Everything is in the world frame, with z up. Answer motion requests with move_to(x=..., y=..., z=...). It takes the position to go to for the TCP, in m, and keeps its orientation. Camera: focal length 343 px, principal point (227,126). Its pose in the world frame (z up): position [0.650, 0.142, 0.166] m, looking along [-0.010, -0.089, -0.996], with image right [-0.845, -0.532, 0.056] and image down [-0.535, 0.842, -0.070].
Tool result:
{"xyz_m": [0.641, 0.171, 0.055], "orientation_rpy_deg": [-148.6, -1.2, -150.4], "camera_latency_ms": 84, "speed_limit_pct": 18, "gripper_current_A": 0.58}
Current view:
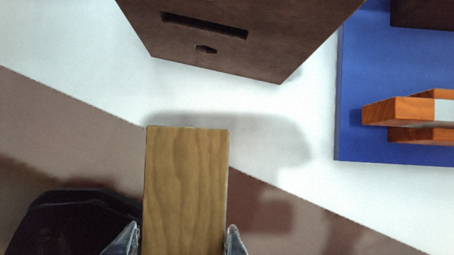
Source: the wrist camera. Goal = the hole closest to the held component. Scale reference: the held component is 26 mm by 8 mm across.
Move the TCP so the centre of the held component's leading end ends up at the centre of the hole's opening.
move_to(x=0.654, y=0.141, z=0.057)
